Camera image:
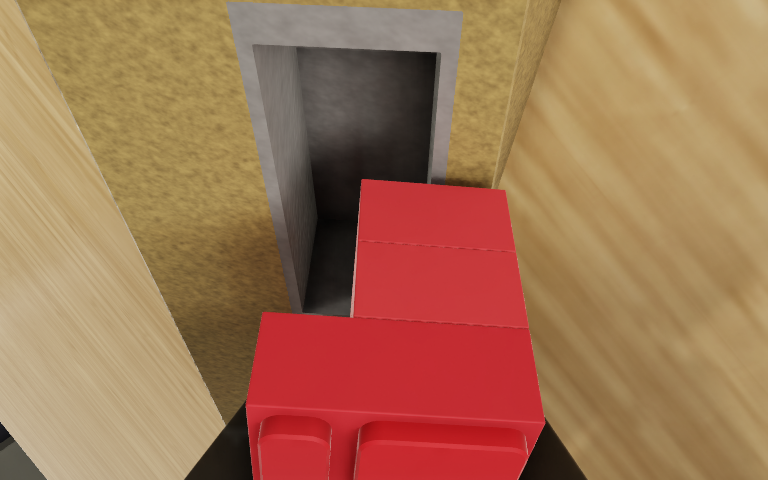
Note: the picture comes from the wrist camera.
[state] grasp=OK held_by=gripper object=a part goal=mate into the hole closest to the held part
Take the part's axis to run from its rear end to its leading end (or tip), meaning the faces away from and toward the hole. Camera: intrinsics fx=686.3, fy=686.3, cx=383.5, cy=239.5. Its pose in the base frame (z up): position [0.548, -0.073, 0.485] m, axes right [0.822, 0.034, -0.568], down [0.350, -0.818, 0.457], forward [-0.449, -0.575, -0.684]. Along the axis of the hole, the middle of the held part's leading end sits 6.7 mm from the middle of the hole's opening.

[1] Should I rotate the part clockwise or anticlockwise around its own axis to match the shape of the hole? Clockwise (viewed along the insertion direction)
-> anticlockwise

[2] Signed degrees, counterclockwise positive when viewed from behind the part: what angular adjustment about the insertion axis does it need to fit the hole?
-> +5

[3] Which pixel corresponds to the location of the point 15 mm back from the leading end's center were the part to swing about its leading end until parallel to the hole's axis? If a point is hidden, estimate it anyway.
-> (403, 429)

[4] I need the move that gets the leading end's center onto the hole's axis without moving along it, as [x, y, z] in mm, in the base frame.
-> [-4.3, 13.1, 7.7]

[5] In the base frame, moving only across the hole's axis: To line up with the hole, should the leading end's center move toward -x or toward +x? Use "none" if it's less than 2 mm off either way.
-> -x

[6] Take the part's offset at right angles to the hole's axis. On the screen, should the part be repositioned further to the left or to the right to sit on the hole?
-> It should be repositioned further to the left.

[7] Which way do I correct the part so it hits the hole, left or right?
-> left

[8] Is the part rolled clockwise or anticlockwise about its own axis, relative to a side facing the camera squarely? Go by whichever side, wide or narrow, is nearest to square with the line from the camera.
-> clockwise

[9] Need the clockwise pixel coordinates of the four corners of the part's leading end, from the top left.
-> (361, 178), (505, 189), (442, 418), (342, 412)

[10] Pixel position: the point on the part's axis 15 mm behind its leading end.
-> (410, 421)

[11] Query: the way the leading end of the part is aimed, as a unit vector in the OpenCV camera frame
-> [0.01, -0.70, 0.71]

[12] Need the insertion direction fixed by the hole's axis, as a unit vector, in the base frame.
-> [-0.49, 0.32, -0.81]

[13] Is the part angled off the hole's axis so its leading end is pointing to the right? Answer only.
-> no

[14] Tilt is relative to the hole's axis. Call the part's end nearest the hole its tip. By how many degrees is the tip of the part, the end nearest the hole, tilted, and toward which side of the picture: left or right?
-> 3° to the left

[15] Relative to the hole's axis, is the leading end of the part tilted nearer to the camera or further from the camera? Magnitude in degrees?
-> further, 9°

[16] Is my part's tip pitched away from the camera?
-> Yes.

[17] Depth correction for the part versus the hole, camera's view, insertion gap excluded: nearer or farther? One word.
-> nearer

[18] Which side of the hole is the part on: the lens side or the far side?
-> the far side

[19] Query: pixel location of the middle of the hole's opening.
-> (355, 214)

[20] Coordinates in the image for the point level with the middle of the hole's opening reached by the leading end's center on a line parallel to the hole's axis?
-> (411, 279)

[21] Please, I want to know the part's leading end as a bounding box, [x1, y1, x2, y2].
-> [342, 178, 505, 418]
